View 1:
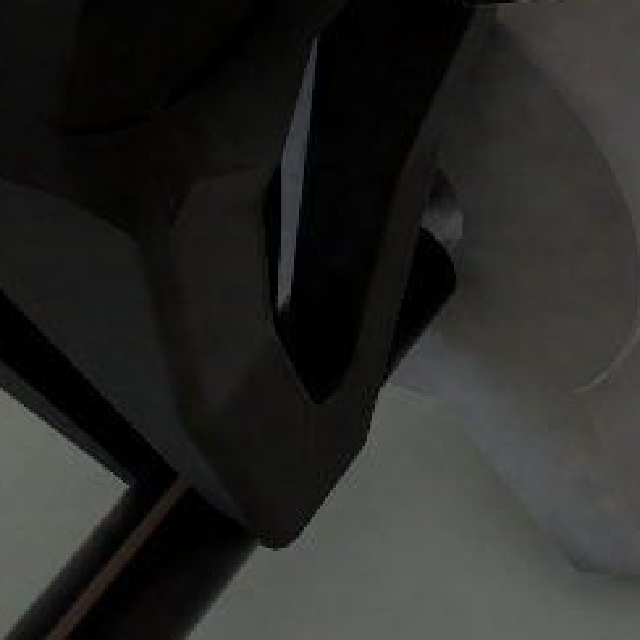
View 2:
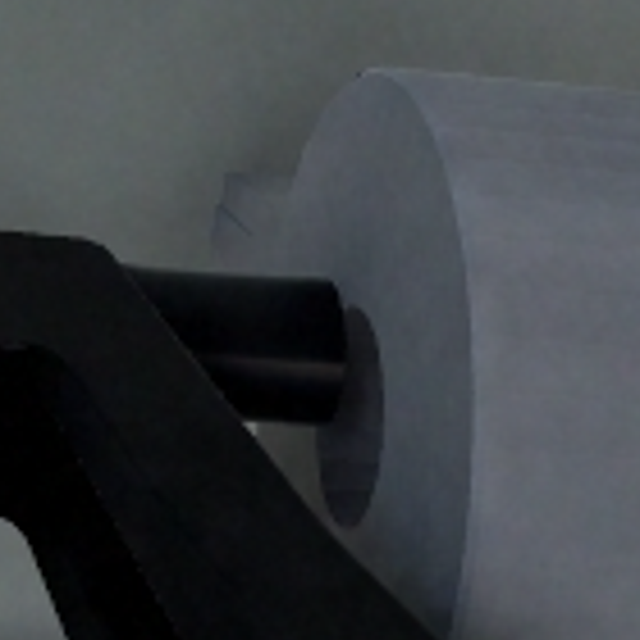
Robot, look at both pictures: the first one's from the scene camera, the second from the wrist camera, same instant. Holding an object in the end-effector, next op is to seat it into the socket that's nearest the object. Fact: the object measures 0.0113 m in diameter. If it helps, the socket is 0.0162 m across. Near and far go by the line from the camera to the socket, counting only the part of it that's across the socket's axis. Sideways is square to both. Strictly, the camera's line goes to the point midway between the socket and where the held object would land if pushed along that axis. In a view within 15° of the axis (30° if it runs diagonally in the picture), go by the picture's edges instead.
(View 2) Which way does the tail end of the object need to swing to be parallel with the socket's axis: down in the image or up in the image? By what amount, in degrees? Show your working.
Leading end at (323, 351)
10 mm back along its center line: (196, 342)
If it were straight, that would be at (196, 340)
The difference has a component of 2.1 px down in the image
At about 13.24 px/mm, that's 2.1 / 13.24 = 0.2 mm
Its tail end leans asin(0.2 / 10) = 1° that way, so its leading end points up in the image
Answer: 1° up
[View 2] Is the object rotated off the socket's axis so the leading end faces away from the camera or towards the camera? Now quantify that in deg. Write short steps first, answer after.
If it were straight, the object would be seen about 73° from end-on
It's seen about 73° from end-on
Its tail end leans 73 - 73 = 0°
Answer: 0°
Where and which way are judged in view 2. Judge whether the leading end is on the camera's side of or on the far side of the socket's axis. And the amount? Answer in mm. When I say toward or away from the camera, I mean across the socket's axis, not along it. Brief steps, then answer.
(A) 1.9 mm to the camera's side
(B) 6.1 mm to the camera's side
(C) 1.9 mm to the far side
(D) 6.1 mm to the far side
View 2: leading end at (323, 351), socket at (348, 416)
View 1: leading end at (401, 259), socket at (381, 190)
Let g be the gap along the axis, d the offset away from view 2's camera, and s the offset downward in view 2
s ≈ -4.7 mm
In view 2 it looks 2.1 mm out along the axis: 0.95 g + 0.3 d = 2.1
In view 1 it looks 5.3 mm across the axis (right is positive): 0.99 d + 0.16 s = 5.3
Solving: g = 0.3 mm, d = 6.1 mm
Answer: D
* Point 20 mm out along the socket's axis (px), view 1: (260, 336)
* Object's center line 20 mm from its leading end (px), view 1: (285, 403)
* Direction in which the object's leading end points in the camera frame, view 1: [0.44, -0.66, 0.61]
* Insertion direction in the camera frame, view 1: [0.44, -0.67, 0.60]
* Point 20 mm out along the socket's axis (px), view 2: (81, 394)
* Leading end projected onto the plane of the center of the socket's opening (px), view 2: (326, 351)
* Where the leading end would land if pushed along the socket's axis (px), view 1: (402, 257)
